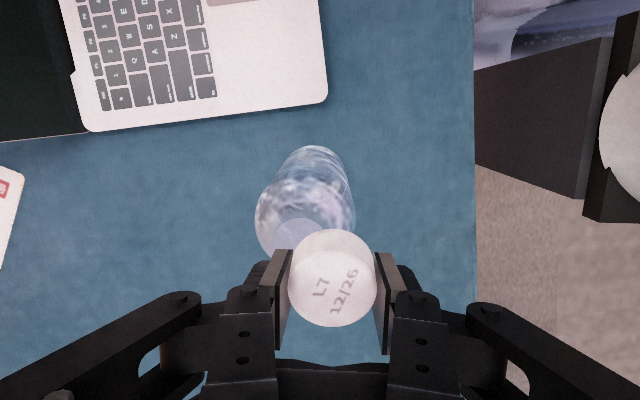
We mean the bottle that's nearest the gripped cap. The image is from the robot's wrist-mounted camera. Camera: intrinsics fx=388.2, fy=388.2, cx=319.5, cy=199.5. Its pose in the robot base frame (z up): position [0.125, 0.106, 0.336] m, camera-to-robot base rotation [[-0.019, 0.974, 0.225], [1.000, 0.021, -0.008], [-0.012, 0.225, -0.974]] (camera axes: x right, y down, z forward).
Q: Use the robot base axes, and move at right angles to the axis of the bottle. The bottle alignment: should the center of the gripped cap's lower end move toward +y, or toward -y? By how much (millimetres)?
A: -y, 14.4 mm
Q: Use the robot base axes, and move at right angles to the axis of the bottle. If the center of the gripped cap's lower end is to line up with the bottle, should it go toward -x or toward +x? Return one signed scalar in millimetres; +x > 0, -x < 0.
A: 3.0
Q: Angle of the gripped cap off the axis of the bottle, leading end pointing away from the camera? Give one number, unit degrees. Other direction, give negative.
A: -8
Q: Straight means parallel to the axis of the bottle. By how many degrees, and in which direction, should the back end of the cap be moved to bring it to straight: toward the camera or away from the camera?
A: 8°, toward the camera
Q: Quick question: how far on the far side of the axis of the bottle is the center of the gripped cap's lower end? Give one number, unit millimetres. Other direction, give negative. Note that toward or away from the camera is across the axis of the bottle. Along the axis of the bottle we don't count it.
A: -3.7
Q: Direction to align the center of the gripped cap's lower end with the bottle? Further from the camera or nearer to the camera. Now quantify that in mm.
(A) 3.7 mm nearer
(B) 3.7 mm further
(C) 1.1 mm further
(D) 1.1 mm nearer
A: B
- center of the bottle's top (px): (300, 244)
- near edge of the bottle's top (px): (302, 217)
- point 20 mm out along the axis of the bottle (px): (297, 260)
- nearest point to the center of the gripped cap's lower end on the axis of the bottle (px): (295, 271)
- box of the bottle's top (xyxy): [273, 218, 327, 269]
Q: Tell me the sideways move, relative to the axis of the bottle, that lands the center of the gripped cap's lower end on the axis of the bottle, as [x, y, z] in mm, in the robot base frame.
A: [3.0, -14.4, 0.0]
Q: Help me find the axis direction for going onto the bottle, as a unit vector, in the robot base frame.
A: [0.00, 0.00, -1.00]
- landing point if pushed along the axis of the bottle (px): (331, 238)
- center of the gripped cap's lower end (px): (332, 265)
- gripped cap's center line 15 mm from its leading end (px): (332, 287)
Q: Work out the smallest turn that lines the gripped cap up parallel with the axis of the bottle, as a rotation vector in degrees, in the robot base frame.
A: [-1, -8, 0]
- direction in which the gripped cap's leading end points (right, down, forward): [0.03, -0.36, 0.93]
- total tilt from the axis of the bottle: 8°
